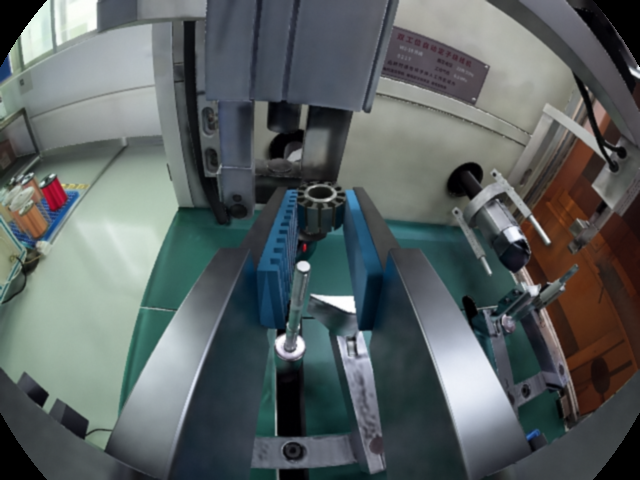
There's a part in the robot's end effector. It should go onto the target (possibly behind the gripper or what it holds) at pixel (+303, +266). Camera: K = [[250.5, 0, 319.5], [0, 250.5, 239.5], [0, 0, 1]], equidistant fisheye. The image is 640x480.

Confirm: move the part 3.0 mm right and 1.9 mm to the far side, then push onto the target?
No. That move goes the wrong way. Tilt the part's upper end 9° right and 4° to the near side, pivoting on its lower end. Shift the part 3.0 mm left and 1.9 mm to the far side. Then push it straight on.
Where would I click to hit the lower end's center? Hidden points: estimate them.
(320, 219)
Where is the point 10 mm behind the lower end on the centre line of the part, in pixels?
(320, 195)
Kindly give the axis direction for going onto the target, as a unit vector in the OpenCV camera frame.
[-0.15, 0.67, 0.73]
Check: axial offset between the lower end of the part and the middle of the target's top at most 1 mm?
no
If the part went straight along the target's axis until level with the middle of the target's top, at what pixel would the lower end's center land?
(309, 270)
